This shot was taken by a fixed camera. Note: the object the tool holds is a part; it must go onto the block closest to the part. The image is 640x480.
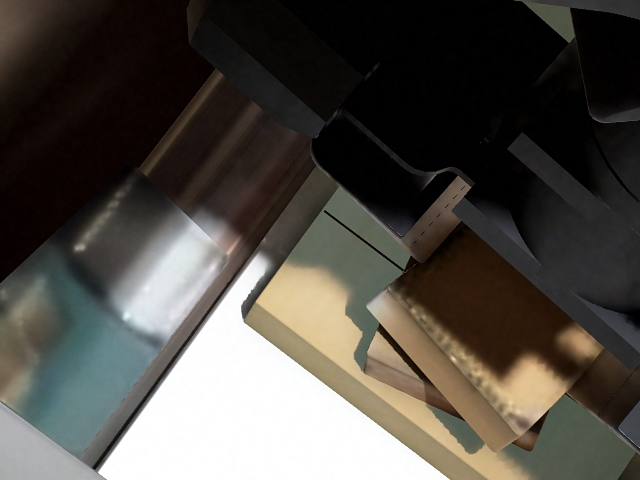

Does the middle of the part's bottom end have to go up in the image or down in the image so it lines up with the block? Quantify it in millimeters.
4 mm up
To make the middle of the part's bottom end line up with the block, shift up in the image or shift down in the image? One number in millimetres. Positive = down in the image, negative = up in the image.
-4
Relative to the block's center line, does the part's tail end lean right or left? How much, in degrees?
1° right
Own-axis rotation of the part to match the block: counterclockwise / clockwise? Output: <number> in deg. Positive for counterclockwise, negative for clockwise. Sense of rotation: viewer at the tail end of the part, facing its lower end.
26
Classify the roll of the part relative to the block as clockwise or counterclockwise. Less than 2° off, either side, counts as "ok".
clockwise
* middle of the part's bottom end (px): (497, 321)
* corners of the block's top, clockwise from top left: (442, 184), (612, 266), (539, 436), (365, 353)
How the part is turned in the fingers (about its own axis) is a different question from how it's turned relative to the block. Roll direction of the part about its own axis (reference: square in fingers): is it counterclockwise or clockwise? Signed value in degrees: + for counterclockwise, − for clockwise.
-10
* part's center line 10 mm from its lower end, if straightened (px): (506, 312)
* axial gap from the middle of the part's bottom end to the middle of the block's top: 4 mm
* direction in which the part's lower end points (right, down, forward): [-0.17, 0.27, 0.95]
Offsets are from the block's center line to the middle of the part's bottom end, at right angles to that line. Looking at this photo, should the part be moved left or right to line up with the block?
It should be moved left.
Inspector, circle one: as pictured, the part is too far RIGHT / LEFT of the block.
Right
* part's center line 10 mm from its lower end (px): (507, 311)
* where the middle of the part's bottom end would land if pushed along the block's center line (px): (494, 324)
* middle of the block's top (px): (490, 308)
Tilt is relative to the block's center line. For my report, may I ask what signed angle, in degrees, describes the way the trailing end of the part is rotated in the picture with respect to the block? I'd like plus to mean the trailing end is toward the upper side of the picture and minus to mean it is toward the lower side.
+2°
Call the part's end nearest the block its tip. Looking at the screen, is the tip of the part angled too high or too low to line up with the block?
Too low
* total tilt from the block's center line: 2°
